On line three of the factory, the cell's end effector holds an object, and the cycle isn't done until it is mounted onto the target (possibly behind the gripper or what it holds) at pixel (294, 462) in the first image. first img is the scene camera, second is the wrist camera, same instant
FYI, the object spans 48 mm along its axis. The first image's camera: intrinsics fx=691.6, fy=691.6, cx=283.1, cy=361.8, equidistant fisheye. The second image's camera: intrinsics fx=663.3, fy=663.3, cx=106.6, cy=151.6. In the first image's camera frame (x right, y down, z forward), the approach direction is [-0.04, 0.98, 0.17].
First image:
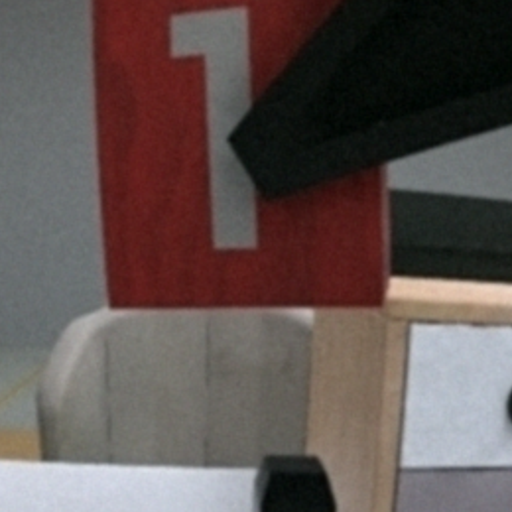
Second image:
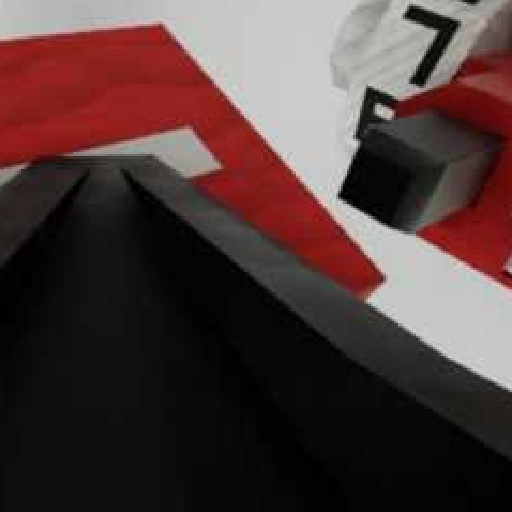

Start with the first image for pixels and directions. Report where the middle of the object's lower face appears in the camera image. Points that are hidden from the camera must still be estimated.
(254, 297)

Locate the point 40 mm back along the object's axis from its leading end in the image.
(242, 32)

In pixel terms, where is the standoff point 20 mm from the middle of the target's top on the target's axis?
(300, 336)

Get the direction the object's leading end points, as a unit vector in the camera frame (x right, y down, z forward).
[0.04, 0.96, 0.26]

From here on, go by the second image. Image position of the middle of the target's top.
(374, 185)

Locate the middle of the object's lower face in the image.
(224, 187)

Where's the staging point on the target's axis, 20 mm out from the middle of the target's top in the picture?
(296, 216)

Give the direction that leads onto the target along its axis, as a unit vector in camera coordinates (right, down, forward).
[0.73, -0.16, 0.66]

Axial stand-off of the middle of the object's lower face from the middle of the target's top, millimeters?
26 mm

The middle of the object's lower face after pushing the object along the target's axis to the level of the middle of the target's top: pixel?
(333, 154)

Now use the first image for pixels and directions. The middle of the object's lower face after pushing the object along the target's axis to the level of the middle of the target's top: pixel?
(248, 459)

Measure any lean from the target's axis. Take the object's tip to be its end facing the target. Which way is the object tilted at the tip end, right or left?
Right

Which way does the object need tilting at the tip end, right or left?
Left

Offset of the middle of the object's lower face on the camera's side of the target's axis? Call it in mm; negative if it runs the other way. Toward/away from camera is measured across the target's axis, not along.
0

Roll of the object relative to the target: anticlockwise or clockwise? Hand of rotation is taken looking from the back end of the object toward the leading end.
clockwise

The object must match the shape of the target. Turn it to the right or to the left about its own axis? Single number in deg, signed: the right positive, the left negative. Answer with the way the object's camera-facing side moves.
+13

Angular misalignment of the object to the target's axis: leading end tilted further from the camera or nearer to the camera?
further

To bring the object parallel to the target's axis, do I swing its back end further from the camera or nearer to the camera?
further

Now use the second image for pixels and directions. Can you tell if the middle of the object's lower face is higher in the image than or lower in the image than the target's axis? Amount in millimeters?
higher, 6 mm

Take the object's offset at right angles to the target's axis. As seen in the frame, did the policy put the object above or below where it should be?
Above

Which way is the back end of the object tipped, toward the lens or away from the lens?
Away from the lens
